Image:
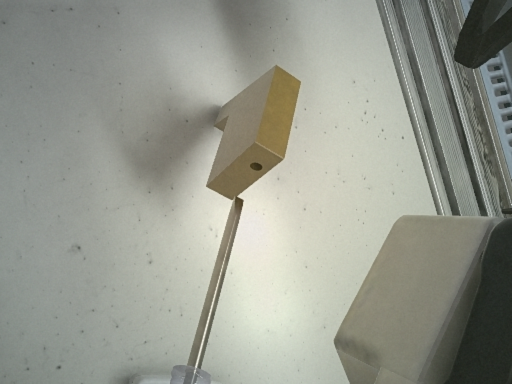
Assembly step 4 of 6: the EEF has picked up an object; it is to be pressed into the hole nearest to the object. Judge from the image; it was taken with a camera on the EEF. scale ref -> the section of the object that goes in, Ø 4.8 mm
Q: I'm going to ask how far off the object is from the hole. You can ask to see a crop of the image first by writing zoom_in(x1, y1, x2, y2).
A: zoom_in(160, 90, 320, 250)
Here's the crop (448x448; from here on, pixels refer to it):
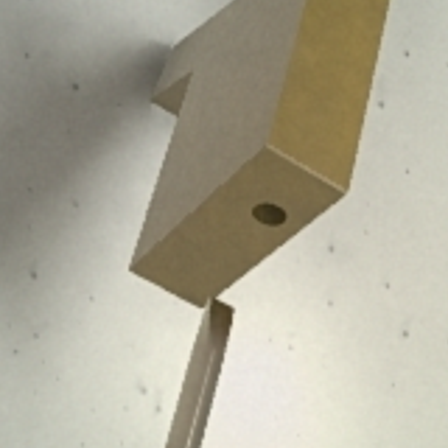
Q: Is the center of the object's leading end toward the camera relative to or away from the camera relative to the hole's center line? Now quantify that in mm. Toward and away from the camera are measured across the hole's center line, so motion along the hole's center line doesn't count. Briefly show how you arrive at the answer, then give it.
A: Leading end at x=221, y=302, hole at x=269, y=214
Gap along the axis ≈ 20.0 mm
Pushed straight in, it lands at x=249, y=200
Its miss has a component of 8.7 px toward the camera
Scale that way ≈ 3.95 px/mm
Offset = 8.7 / 3.95 = 2.2 mm
Answer: Toward, 2.2 mm
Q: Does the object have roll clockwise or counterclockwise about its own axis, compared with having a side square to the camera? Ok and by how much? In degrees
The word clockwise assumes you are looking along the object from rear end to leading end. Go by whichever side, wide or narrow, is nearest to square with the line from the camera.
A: Hard to tell from this view: somewhere between 31 degrees clockwise and 4 degrees counterclockwise. A closer look or another angle would help.
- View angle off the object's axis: 56 degrees
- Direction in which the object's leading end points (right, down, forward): [0.20, -0.80, 0.57]
